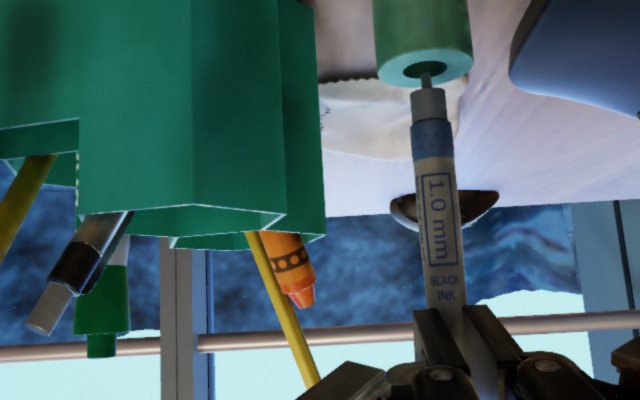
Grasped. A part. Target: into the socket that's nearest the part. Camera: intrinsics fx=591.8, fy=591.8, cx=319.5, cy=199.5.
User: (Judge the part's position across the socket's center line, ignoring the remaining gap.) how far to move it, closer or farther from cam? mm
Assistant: farther, 3.1 mm
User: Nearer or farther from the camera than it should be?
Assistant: nearer
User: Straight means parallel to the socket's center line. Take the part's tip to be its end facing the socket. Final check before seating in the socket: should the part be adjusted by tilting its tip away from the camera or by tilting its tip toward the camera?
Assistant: It should be adjusted by tilting its tip 3° away from the camera.
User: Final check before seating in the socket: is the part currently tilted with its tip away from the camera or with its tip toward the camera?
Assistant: It is tilted with its tip 3° toward the camera.
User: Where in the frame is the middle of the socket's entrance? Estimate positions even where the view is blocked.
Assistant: (425, 69)
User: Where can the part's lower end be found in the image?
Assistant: (425, 72)
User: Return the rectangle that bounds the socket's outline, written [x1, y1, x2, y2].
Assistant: [402, 60, 447, 78]
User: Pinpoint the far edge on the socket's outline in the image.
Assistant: (425, 78)
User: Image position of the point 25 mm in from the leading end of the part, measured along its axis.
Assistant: (432, 154)
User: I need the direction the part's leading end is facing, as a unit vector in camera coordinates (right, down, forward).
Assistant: [-0.06, -0.99, 0.14]
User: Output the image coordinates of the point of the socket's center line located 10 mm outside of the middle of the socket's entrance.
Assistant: (428, 101)
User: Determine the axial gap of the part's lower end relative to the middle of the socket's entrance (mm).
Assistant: 2.0
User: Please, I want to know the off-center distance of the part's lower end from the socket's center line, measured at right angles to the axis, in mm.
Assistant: 3.1
